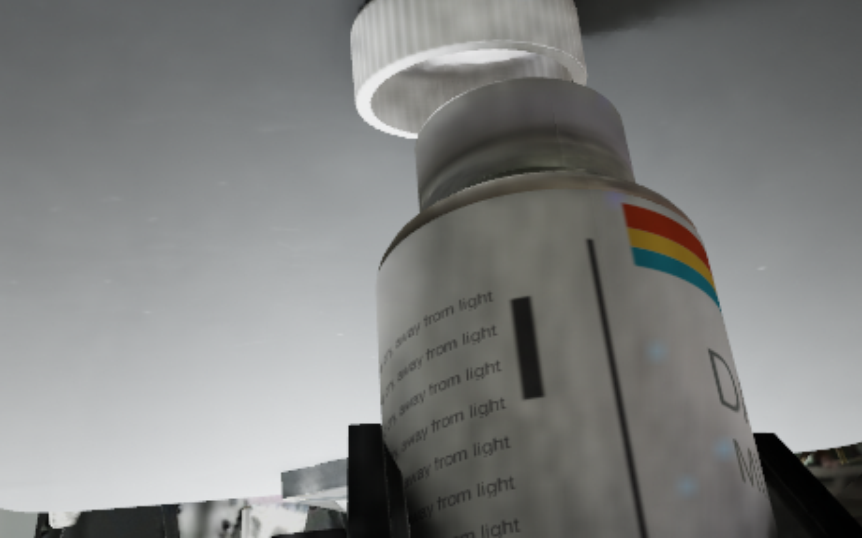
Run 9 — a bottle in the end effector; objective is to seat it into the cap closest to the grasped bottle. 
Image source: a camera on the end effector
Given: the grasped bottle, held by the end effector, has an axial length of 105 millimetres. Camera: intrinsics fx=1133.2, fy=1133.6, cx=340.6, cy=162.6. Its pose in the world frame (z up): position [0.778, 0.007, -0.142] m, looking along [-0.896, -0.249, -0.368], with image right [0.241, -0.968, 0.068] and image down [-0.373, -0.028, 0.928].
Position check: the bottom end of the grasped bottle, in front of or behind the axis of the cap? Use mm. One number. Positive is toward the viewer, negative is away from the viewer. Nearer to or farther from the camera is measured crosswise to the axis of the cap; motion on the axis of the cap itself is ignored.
0.2
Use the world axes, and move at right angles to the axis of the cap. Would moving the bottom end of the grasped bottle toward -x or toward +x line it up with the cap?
-x
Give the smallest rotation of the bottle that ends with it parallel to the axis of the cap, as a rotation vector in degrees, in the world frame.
[6, -14, 0]
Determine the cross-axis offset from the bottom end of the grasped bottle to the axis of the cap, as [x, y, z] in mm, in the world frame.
[-3.0, 6.3, 0.0]
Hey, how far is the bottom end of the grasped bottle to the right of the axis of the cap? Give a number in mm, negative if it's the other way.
7.0
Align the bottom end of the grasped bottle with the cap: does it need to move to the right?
no
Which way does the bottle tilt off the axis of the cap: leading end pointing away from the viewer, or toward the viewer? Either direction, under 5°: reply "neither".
away
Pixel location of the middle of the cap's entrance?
(470, 96)
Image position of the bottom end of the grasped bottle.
(518, 146)
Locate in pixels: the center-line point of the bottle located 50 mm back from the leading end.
(559, 424)
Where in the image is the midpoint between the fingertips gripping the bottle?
(553, 481)
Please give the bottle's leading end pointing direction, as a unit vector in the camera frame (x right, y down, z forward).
[-0.02, -0.80, 0.60]
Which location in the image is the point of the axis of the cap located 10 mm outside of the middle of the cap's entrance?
(476, 149)
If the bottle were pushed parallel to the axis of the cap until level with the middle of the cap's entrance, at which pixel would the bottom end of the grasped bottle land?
(510, 90)
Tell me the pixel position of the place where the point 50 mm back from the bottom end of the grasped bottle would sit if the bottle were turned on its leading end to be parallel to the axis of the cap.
(559, 449)
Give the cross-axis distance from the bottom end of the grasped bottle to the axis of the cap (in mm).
7.0 mm
